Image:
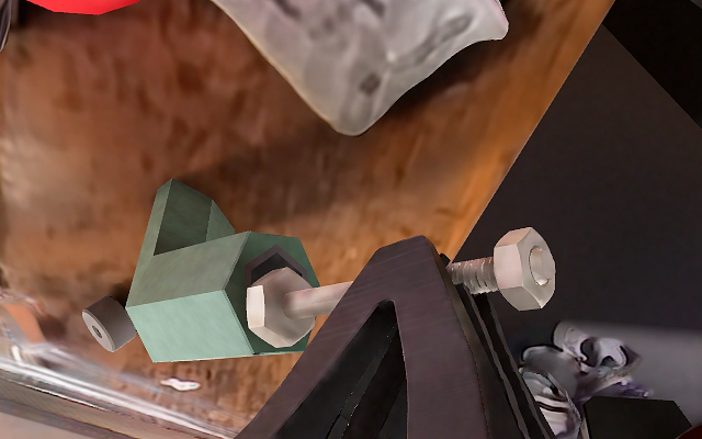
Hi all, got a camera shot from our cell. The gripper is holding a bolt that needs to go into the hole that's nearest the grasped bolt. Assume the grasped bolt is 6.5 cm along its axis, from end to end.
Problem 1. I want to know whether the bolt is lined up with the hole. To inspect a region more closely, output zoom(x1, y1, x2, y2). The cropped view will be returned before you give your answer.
zoom(20, 9, 450, 439)
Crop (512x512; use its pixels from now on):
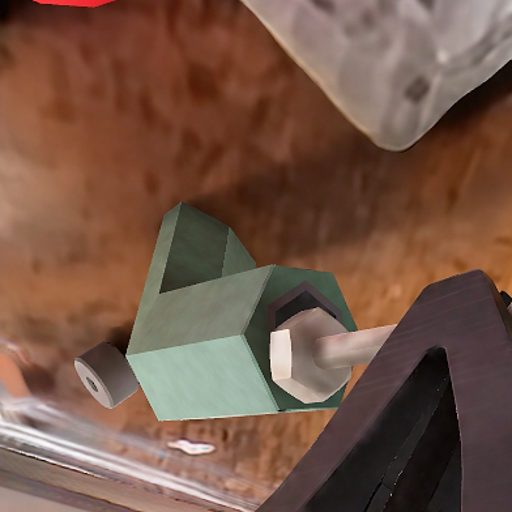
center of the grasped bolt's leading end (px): (300, 357)
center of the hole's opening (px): (307, 337)
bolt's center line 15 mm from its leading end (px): (357, 348)
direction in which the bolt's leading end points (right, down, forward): [-0.74, 0.19, 0.65]
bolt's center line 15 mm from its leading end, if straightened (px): (359, 348)
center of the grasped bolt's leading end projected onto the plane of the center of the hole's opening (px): (293, 358)

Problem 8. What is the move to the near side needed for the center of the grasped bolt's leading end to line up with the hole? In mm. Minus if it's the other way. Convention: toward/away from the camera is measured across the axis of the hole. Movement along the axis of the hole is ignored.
-4.3

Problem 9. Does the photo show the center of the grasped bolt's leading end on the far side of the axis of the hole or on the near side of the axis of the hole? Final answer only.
near side
